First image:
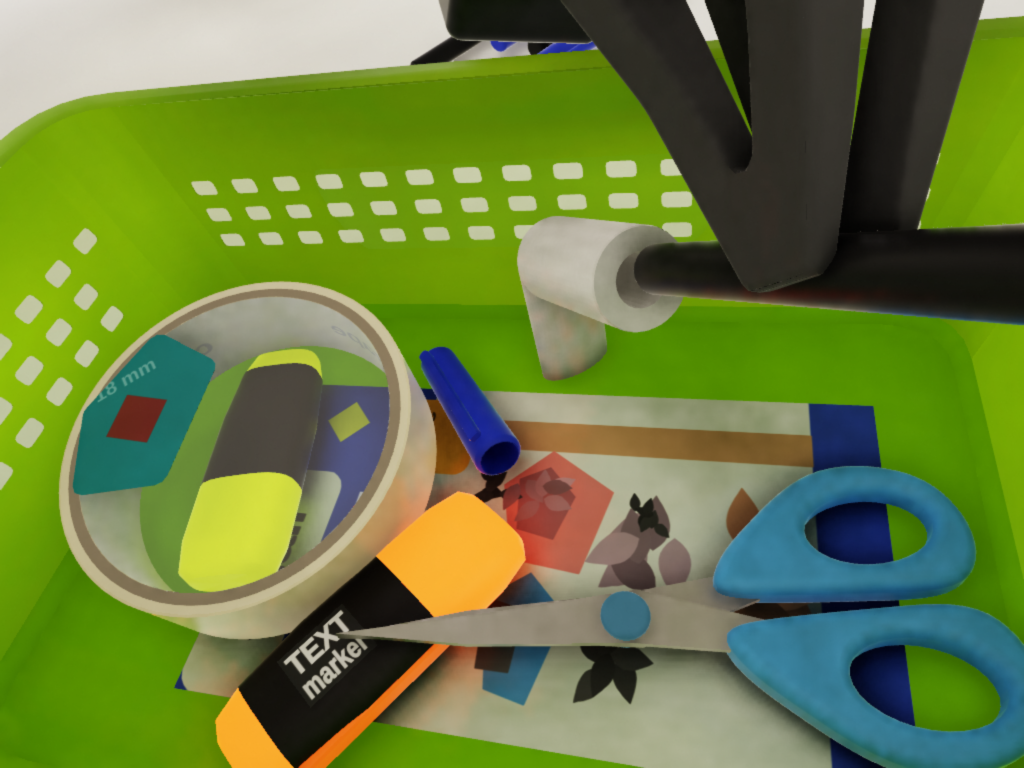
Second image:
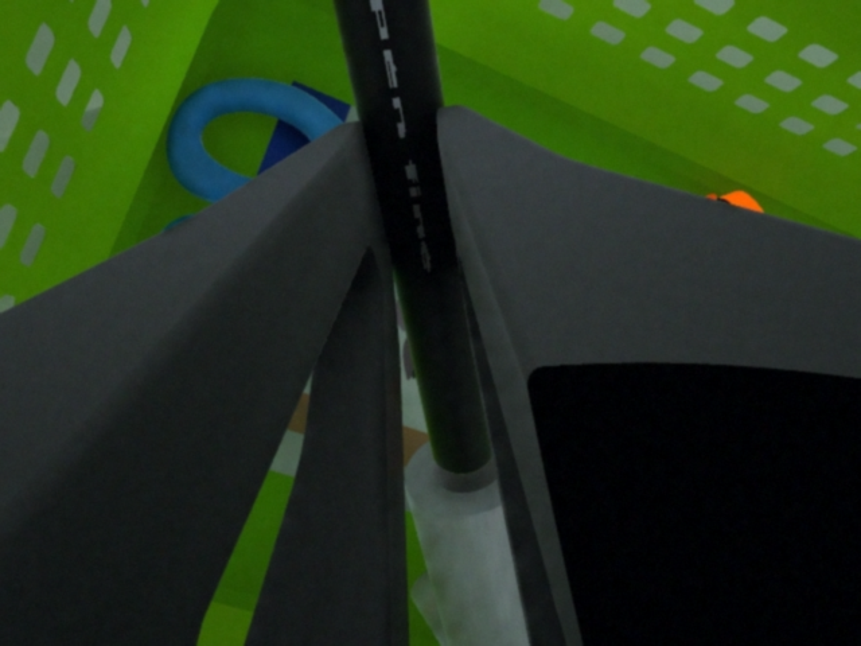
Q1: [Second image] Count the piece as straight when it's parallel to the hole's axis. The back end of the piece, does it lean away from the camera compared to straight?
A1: No

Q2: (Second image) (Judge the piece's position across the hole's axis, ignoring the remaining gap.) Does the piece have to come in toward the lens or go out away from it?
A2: out
